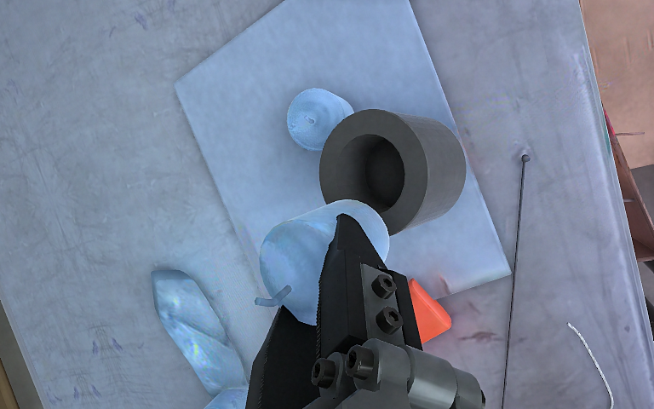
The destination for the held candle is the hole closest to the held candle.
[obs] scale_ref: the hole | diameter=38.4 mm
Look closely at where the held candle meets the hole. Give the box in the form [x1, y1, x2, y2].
[140, 0, 540, 400]
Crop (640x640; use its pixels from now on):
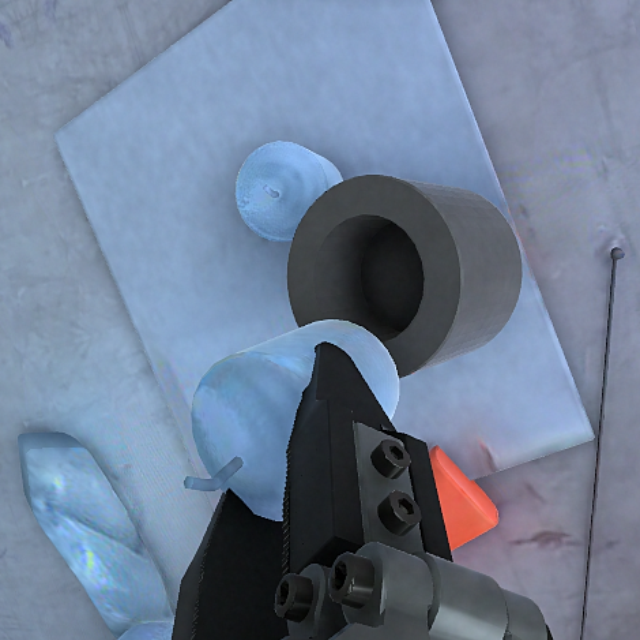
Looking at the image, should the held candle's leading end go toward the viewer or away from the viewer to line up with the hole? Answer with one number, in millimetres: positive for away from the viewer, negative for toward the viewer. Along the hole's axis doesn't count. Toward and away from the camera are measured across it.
1.7
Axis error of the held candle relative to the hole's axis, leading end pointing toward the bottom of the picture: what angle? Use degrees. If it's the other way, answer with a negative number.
-9
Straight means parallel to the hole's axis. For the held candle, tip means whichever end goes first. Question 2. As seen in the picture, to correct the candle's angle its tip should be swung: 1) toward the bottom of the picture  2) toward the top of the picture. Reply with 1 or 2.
1
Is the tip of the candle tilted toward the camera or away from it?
away
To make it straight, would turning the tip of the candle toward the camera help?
Yes
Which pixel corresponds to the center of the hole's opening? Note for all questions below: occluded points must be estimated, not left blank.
(365, 280)
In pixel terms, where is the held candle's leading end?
(341, 378)
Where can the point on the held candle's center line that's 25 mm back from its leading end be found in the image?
(296, 413)
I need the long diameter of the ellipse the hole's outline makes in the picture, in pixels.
130
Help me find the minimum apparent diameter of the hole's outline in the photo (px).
110
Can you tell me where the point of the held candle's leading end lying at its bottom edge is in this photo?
(358, 436)
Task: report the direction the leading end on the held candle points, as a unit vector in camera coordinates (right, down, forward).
[0.48, -0.25, 0.84]
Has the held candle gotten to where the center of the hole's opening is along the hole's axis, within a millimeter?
no
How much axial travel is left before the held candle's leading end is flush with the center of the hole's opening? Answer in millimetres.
23.9 mm
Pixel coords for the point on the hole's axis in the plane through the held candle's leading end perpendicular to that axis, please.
(317, 285)
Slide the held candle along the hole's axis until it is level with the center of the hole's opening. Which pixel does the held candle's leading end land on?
(387, 364)
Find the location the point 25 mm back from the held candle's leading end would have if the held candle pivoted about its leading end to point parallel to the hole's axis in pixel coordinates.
(281, 397)
